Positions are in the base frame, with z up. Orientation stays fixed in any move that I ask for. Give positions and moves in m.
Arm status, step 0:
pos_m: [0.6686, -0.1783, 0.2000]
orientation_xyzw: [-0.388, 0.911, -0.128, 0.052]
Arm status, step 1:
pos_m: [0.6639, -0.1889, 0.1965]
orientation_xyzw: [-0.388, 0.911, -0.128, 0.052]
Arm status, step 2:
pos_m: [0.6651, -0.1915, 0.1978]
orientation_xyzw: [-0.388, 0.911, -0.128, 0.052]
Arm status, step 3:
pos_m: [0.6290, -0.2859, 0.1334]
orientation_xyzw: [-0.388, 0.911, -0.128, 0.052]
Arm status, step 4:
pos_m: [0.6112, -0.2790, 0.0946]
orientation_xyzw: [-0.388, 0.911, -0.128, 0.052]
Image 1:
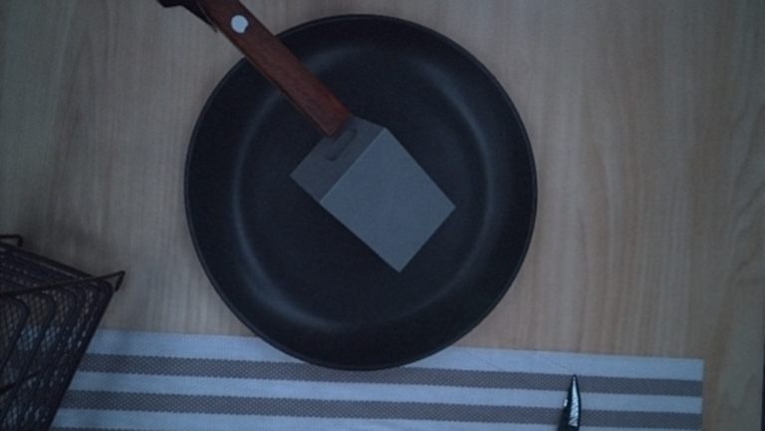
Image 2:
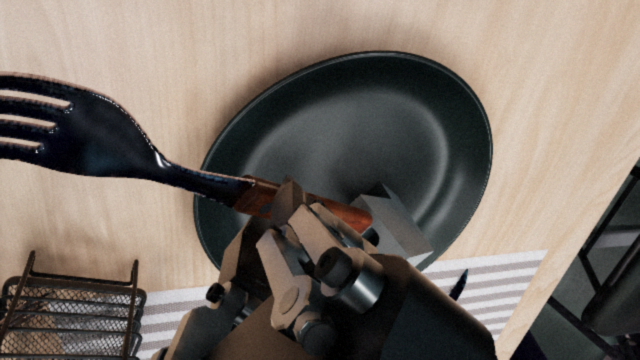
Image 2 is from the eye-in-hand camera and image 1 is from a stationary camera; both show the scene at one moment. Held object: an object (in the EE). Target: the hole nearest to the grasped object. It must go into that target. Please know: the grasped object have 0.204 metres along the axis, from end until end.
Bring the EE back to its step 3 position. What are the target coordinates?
[0.6290, -0.2859, 0.1334]

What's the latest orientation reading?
[-0.388, 0.911, -0.128, 0.052]
